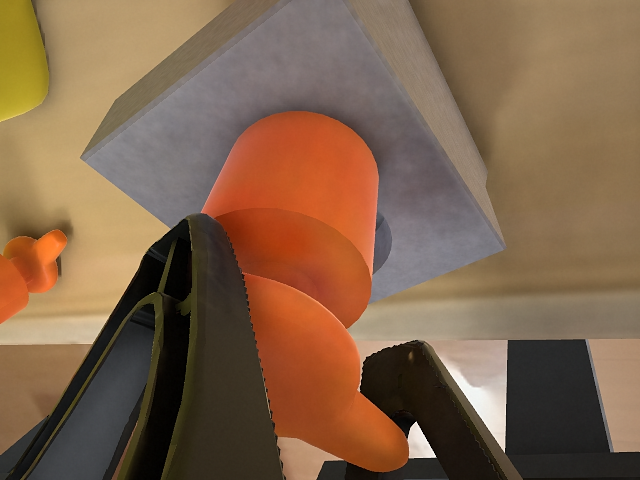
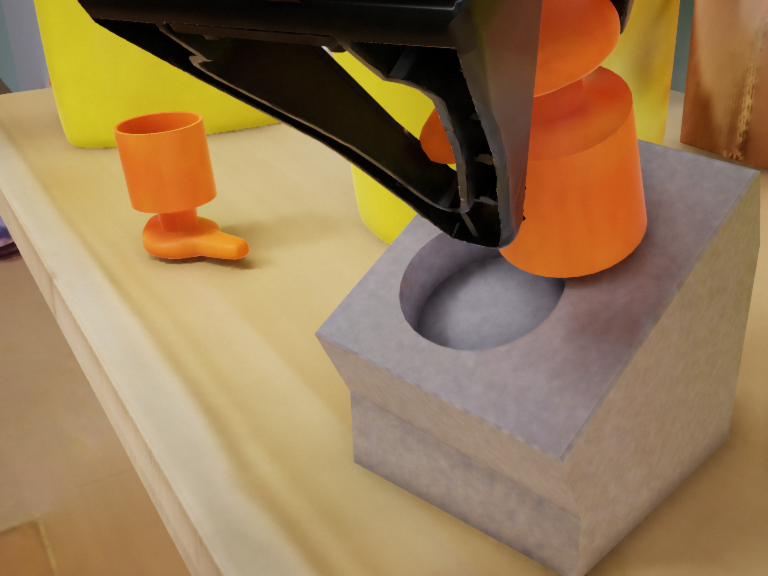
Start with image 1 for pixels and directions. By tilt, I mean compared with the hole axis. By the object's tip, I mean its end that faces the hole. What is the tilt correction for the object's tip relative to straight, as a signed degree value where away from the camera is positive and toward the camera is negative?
-5°
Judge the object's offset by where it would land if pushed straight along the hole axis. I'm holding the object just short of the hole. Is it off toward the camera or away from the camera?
It's off toward the camera.
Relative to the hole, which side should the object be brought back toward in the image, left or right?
Right
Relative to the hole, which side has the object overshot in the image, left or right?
Left
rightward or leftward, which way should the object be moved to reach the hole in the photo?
rightward
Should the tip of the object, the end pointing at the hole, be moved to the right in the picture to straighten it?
No
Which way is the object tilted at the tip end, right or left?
Right
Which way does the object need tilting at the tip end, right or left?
Left
